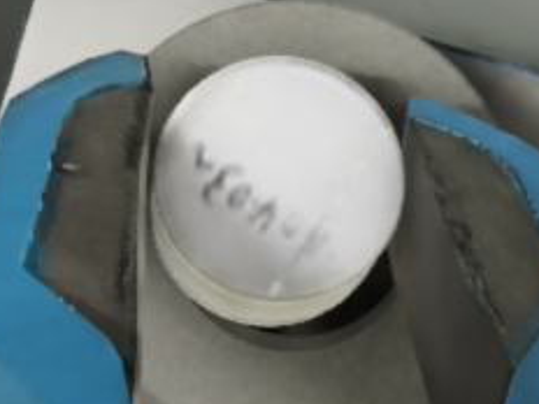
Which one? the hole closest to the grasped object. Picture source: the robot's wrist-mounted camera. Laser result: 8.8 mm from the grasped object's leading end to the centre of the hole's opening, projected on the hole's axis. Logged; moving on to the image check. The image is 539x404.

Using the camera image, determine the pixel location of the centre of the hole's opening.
(293, 224)
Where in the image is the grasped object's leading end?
(269, 207)
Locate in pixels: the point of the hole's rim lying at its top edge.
(293, 97)
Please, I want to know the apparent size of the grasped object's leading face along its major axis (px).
235 px
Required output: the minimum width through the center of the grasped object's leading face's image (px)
229 px
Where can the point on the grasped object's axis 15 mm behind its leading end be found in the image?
(276, 187)
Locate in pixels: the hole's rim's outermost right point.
(420, 225)
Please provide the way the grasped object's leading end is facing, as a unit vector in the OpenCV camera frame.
[-0.10, 0.28, 0.96]
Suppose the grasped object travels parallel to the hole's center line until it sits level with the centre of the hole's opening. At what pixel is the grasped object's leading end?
(272, 203)
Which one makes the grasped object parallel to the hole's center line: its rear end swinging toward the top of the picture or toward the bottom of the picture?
Down
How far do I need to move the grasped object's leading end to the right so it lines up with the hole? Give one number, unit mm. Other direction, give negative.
4
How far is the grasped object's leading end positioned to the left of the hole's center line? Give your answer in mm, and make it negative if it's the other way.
4
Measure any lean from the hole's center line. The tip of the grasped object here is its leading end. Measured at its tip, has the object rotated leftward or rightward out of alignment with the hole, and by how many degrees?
Leftward, 8°
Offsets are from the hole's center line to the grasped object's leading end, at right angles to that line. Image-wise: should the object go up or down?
Down
